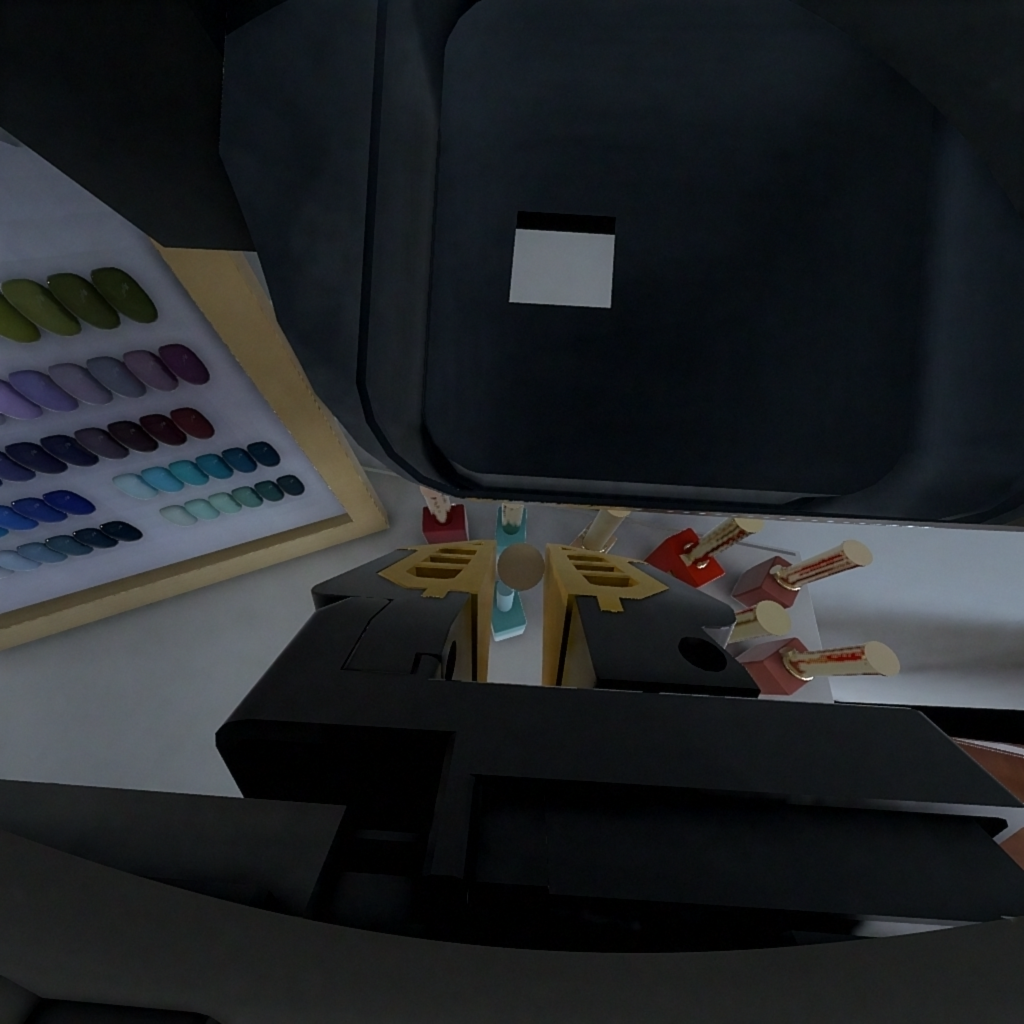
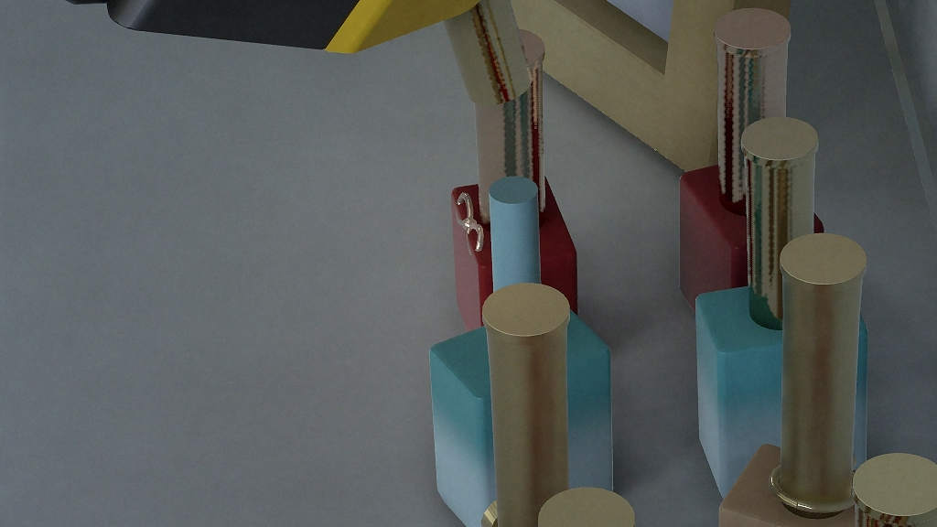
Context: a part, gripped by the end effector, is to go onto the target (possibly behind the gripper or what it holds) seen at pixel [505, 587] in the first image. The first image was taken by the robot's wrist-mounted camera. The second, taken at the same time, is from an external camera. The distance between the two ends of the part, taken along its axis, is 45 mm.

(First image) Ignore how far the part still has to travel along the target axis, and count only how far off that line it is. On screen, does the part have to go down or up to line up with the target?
Up
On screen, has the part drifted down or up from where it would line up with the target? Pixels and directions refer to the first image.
Down
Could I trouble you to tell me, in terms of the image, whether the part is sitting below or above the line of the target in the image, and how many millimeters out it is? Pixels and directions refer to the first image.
Below, 2.9 mm
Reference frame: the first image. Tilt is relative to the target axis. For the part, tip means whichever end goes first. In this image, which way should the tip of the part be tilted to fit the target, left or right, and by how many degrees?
Left, 2 degrees
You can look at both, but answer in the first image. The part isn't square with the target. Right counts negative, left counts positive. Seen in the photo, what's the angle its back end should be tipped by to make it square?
-2°
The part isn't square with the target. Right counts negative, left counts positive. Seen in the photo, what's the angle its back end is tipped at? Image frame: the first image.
2°
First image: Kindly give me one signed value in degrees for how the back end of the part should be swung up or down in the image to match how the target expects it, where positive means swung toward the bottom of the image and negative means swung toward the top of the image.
-13°
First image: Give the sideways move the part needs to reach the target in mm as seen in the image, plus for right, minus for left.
-4.7 mm
